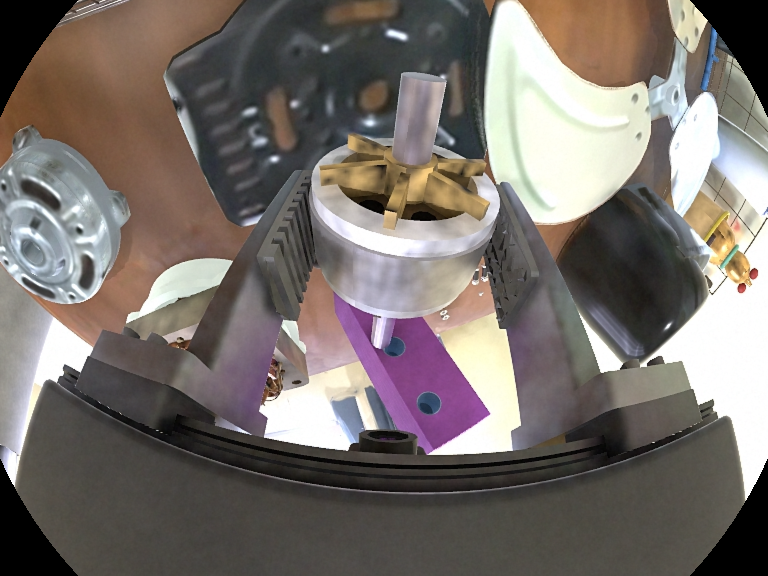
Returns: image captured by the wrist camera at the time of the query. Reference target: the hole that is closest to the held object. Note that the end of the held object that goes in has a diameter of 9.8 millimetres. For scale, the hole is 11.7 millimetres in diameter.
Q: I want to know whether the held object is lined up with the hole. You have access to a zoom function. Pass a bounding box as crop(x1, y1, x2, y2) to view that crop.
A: crop(330, 280, 430, 380)
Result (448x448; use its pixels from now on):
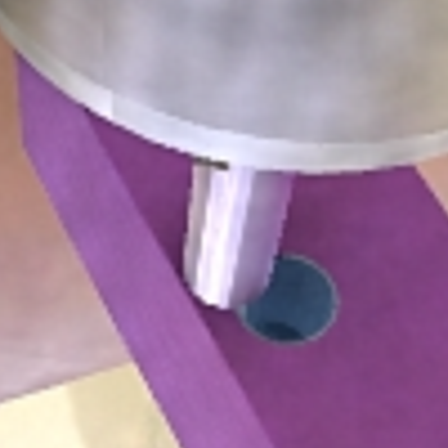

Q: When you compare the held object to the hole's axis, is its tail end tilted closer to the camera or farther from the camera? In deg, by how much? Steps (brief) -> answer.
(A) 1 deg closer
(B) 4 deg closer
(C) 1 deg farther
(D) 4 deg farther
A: If it were straight, the held object would be seen about 31° from end-on
It's seen about 27° from end-on
Its tail end leans 31 - 27 = 4° closer to the camera, so its leading end points farther from the camera
Final answer: B

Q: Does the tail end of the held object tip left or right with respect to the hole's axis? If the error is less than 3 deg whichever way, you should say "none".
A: none

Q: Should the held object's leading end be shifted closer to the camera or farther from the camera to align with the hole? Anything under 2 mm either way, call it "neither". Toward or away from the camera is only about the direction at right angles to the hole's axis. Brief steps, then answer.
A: Leading end at [227, 268], hole at [285, 298]
Gap along the axis ≈ 9.2 mm
Pushed straight in, it lands at [221, 307]
Its miss has a component of 21.1 px closer to the camera
Scale that way ≈ 7.17 px/mm
Offset = 21.1 / 7.17 = 2.9 mm
Final answer: farther
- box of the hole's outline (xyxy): [237, 257, 333, 341]
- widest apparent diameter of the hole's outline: 98 px
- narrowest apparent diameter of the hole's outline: 83 px
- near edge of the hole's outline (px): [278, 341]
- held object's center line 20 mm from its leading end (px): [243, 179]
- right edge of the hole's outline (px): [334, 307]
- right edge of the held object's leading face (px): [270, 277]
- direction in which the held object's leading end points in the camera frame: [-0.09, 0.60, 0.79]
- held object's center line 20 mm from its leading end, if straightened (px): [243, 168]
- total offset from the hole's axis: 7.9 mm
